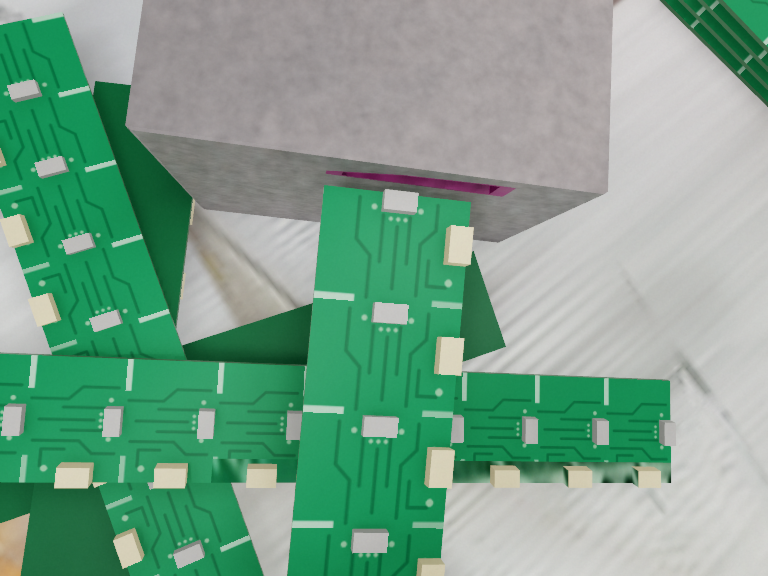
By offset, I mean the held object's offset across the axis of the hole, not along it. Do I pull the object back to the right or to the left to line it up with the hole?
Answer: right
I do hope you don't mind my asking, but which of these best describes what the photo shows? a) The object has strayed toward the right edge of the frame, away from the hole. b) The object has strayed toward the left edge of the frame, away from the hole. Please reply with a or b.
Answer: b
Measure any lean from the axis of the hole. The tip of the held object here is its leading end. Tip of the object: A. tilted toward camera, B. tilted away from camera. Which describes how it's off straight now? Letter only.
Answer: A
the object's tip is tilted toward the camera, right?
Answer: yes
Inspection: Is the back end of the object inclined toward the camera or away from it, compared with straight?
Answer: The back end is inclined 3.9° away from the camera.
